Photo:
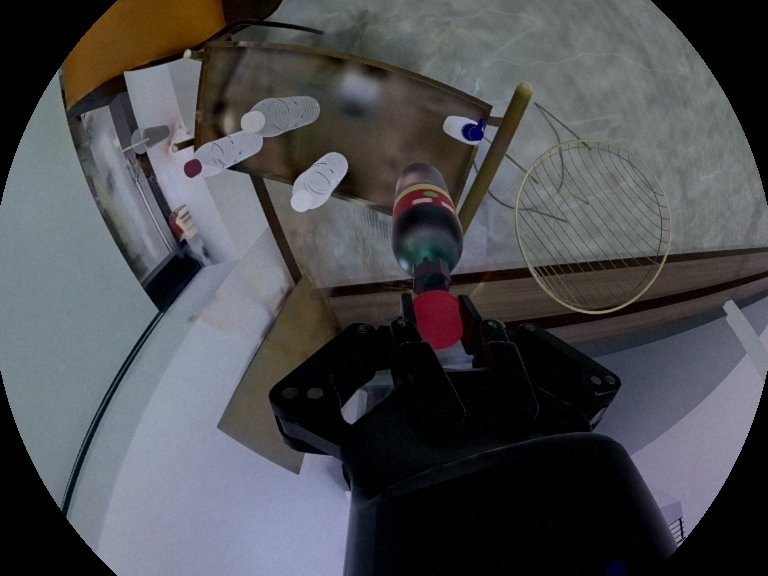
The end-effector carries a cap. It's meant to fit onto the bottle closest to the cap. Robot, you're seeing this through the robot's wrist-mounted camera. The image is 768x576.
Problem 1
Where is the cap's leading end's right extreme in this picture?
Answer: (459, 306)

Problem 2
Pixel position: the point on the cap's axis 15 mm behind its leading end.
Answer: (436, 327)

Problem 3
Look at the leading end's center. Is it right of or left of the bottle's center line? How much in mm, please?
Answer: 0.0 mm

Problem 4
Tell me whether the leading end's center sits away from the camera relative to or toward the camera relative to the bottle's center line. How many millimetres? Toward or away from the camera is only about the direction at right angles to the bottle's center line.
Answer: away, 4.9 mm

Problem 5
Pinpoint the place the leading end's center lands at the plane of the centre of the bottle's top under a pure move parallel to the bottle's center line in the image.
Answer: (432, 292)

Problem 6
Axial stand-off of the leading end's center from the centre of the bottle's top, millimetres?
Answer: 17.1 mm

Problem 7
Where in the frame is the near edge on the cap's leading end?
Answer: (432, 290)

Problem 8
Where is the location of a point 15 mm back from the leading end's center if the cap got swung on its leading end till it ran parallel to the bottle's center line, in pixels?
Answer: (435, 327)

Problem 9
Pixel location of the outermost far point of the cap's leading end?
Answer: (435, 327)

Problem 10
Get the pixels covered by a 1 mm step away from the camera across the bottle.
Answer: 1.2

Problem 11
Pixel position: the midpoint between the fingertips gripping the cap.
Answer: (433, 307)

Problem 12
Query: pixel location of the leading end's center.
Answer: (434, 310)
